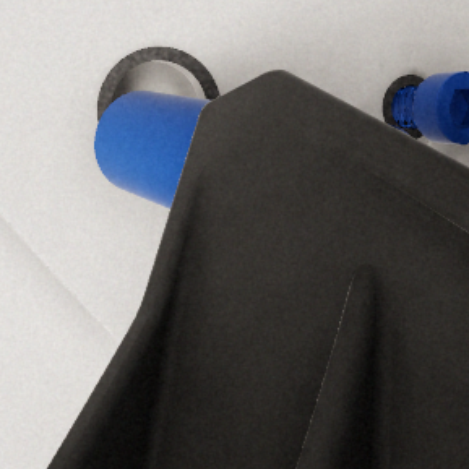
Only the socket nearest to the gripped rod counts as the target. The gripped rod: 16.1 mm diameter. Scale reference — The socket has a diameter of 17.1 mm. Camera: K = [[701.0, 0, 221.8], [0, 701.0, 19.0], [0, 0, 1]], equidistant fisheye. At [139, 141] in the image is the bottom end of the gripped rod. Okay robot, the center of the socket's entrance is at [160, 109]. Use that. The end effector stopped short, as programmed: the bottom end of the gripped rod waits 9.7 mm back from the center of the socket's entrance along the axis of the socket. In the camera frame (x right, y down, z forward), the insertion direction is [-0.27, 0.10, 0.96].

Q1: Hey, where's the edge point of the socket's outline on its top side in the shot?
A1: [160, 59]

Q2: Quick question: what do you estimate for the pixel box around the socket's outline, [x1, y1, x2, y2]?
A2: [111, 60, 208, 158]

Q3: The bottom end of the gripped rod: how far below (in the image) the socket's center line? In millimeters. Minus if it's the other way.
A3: 4.7

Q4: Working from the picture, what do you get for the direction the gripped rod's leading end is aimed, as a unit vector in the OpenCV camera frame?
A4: [-0.58, 0.01, 0.81]

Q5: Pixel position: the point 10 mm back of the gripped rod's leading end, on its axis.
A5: [172, 150]

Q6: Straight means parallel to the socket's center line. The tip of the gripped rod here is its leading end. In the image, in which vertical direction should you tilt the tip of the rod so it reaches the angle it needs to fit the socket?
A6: Down

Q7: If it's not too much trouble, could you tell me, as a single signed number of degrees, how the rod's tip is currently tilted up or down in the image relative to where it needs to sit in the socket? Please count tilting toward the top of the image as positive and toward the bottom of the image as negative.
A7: +4°

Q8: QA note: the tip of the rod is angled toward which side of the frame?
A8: Left

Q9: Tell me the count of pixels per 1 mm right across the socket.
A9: 5.7

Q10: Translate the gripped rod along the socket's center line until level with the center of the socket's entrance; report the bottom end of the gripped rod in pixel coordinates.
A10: [130, 137]

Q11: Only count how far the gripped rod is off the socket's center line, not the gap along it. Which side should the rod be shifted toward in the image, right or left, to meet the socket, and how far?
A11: Right, 5.2 mm

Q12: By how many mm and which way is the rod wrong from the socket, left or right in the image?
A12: 5.2 mm left
